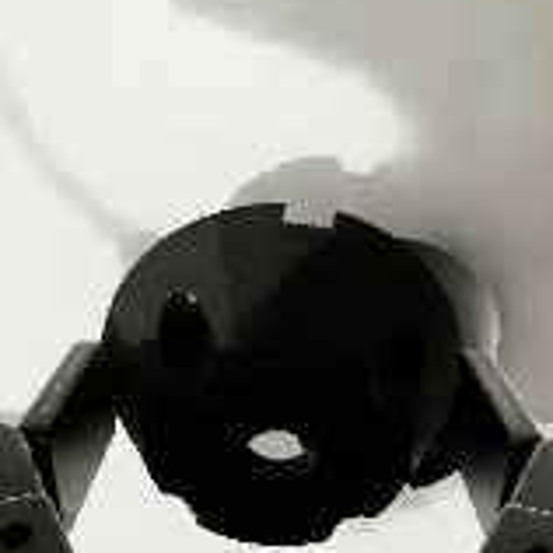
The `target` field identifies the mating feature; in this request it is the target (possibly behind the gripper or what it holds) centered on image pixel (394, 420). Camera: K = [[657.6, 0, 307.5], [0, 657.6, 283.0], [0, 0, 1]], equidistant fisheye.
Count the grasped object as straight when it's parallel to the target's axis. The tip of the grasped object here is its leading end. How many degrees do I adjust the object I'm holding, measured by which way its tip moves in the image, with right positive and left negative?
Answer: 5°
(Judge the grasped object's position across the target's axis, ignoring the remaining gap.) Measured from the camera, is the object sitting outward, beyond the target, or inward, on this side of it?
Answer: Inward
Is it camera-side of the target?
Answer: Yes.
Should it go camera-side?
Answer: No.
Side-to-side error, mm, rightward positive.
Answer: -25.0 mm
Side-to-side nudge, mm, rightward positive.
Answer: 25.0 mm
